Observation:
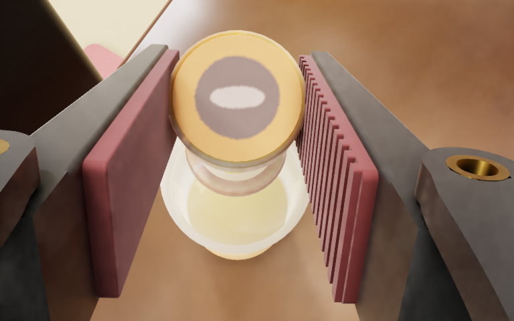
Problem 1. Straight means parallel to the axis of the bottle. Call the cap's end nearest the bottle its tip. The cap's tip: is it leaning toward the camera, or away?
away
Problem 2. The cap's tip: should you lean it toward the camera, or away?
toward
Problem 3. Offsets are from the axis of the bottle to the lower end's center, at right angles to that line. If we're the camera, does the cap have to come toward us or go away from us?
away from us
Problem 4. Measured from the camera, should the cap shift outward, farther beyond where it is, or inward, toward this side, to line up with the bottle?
Outward
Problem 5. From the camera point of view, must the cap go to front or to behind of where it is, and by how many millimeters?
To behind, 2 mm
